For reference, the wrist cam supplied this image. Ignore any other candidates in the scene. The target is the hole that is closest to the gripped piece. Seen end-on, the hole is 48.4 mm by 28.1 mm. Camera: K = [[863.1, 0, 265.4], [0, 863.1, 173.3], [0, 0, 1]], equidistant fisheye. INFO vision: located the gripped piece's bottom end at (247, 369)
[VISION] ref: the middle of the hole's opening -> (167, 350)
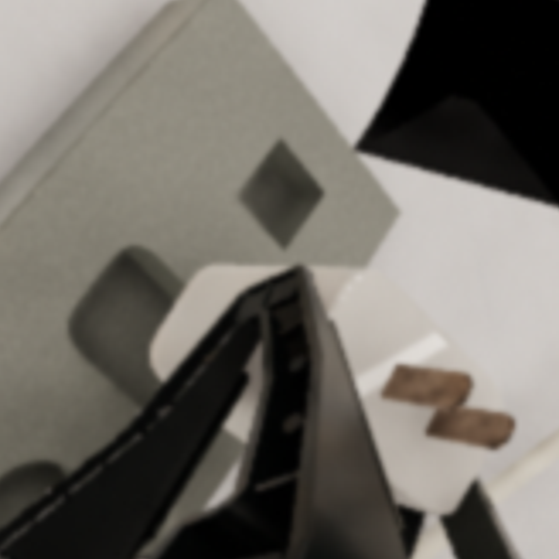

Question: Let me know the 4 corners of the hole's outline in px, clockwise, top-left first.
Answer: (134, 231), (264, 365), (199, 458), (54, 330)
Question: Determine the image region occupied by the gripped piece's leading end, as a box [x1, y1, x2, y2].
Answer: [147, 269, 334, 461]
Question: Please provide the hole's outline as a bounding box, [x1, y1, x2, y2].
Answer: [54, 231, 264, 458]
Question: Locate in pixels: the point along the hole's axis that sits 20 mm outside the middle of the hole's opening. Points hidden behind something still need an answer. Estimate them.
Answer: (217, 362)
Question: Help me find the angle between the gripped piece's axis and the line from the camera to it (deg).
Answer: 34.7
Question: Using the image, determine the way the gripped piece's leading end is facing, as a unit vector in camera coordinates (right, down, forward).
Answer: [-0.57, 0.07, 0.81]
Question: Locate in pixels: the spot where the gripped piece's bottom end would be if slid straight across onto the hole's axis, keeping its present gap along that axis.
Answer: (218, 362)
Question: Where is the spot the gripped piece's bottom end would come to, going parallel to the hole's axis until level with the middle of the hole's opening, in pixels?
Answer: (195, 357)
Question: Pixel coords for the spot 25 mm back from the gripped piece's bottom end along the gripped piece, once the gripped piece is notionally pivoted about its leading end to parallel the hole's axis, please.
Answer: (326, 387)
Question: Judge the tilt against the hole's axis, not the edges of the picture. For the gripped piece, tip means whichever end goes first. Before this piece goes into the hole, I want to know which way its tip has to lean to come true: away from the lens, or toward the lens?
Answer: Toward the lens
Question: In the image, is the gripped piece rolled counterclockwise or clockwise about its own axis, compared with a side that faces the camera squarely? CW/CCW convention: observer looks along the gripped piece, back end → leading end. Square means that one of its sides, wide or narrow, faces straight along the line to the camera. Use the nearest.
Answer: Clockwise
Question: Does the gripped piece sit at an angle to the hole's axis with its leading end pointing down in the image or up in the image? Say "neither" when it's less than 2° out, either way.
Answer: neither
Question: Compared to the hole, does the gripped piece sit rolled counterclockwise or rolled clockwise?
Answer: Counterclockwise
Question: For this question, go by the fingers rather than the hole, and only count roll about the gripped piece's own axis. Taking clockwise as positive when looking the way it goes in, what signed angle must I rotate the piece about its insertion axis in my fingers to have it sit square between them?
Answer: 5.1°
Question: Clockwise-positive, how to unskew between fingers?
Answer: +5.1°
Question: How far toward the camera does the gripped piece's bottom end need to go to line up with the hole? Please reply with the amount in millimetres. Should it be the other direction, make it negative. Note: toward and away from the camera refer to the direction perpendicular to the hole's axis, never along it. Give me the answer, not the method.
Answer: +7.8
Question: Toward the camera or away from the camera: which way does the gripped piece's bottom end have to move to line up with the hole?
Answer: Toward
